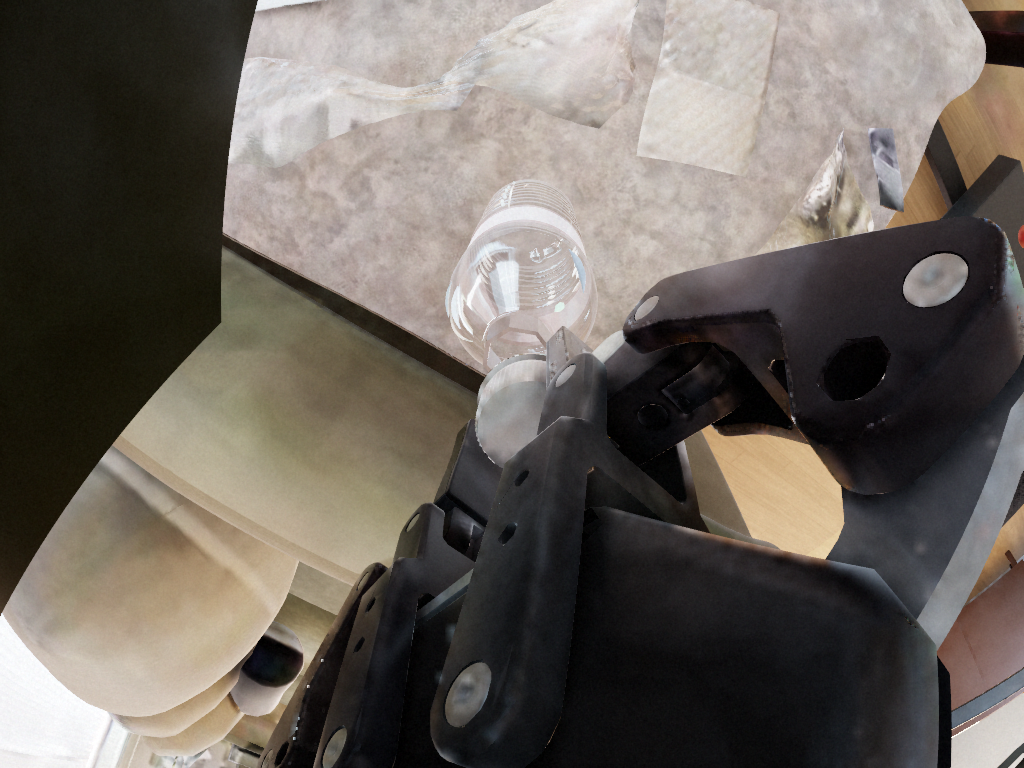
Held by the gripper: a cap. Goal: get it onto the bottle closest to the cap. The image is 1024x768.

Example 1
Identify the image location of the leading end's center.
x=532, y=405
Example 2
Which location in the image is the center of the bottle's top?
x=517, y=359
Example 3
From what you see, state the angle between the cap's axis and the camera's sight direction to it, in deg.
24.5
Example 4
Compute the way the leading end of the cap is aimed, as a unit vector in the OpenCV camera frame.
[0.05, -0.37, 0.93]
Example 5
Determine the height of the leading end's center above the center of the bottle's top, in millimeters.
31
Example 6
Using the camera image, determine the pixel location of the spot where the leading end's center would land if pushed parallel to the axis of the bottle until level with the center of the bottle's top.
x=534, y=350
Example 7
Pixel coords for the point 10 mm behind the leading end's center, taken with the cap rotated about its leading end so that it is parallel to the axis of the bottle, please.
x=531, y=427
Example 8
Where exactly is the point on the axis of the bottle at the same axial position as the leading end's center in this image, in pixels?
x=512, y=414
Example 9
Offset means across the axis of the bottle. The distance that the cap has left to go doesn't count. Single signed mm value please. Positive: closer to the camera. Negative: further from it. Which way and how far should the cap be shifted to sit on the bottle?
-4
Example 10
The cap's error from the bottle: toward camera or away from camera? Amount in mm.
Toward camera, 4 mm.
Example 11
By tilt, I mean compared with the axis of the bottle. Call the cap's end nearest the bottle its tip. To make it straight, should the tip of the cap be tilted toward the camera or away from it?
The tip should be tilted 11.7° toward the camera.
